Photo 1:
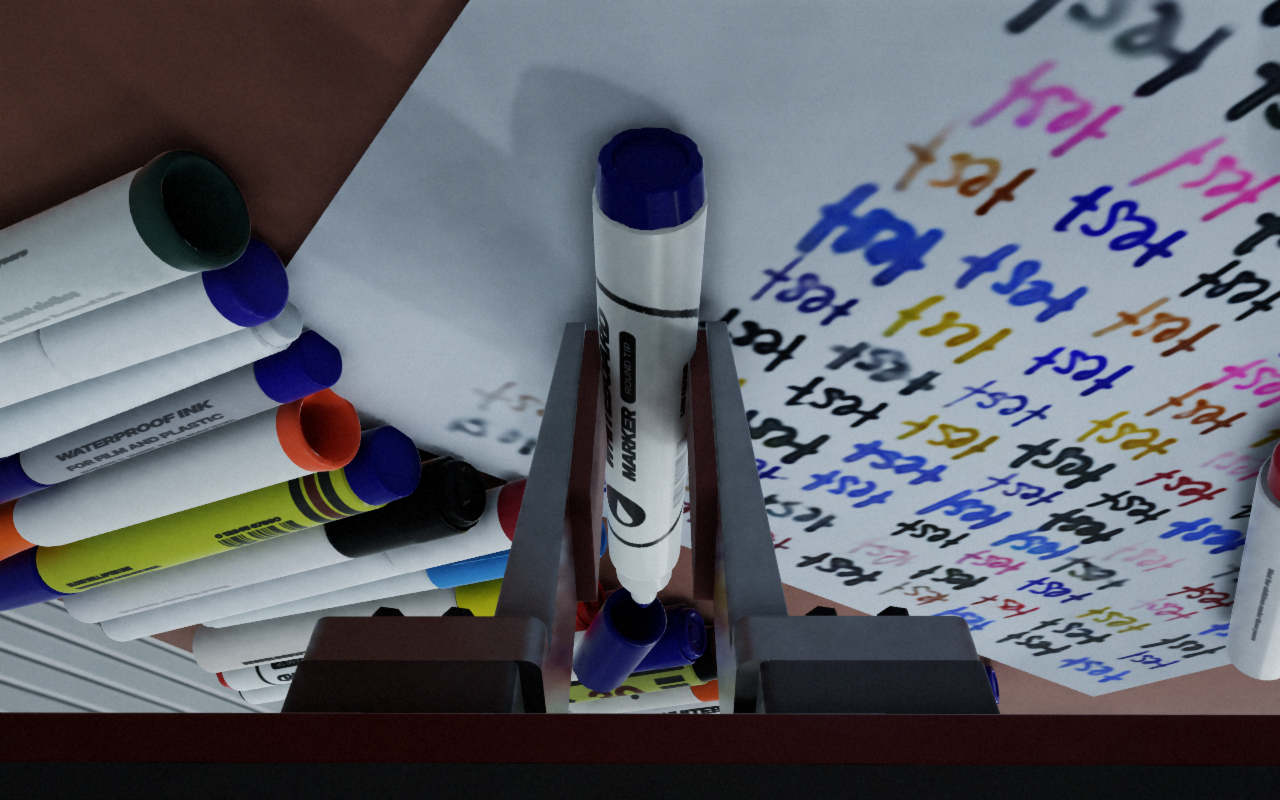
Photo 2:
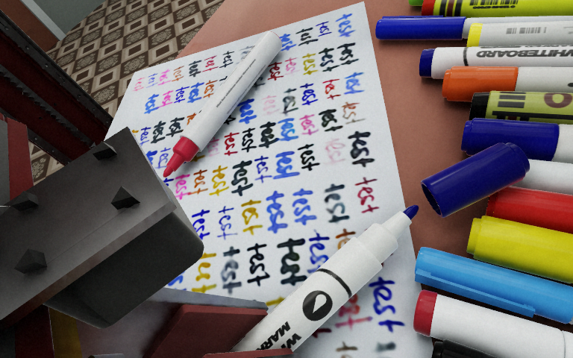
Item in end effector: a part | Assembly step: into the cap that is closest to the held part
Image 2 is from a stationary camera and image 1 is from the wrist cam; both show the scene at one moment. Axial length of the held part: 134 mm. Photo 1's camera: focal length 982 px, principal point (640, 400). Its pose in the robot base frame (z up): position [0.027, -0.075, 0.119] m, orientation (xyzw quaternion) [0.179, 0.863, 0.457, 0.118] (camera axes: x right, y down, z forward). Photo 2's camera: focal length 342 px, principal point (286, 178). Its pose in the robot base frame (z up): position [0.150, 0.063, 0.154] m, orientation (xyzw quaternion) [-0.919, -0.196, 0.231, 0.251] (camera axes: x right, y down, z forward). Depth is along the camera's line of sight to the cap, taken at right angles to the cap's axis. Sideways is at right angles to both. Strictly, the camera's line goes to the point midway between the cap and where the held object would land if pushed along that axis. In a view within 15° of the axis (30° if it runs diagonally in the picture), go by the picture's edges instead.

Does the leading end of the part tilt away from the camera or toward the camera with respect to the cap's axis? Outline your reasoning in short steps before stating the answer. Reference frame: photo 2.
If it were straight, the part would be seen about 82° from end-on
It's seen about 74° from end-on
Its rear end leans 82 - 74 = 8° toward the camera, so its leading end points away from the camera
=> away
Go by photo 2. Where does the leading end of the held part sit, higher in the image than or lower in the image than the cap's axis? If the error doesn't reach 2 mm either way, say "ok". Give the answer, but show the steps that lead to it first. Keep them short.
Leading end at (418, 205), cap at (431, 199)
Gap along the axis ≈ 5.3 mm
Pushed straight in, it lands at (430, 199)
Its miss has a component of 0.3 px up in the image
Scale that way ≈ 2.65 px/mm
Offset = 0.3 / 2.65 = 0.1 mm
=> ok
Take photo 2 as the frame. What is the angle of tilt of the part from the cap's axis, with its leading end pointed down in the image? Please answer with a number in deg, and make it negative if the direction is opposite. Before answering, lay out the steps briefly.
Leading end at (418, 205)
50 mm back along its center line: (323, 292)
If it were straight, that would be at (305, 259)
The difference has a component of 36.1 px down in the image
At about 2.6 px/mm, that's 36.1 / 2.6 = 13.9 mm
Its rear end leans asin(13.9 / 50) = 16° that way, so its leading end points up in the image
=> -16
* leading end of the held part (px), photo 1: (643, 605)
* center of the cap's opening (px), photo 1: (636, 614)
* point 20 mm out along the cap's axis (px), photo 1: (663, 578)
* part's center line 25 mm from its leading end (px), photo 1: (644, 554)
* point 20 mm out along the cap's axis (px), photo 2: (383, 222)
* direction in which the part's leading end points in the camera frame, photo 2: [0.75, -0.66, 0.06]
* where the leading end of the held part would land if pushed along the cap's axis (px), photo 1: (636, 614)
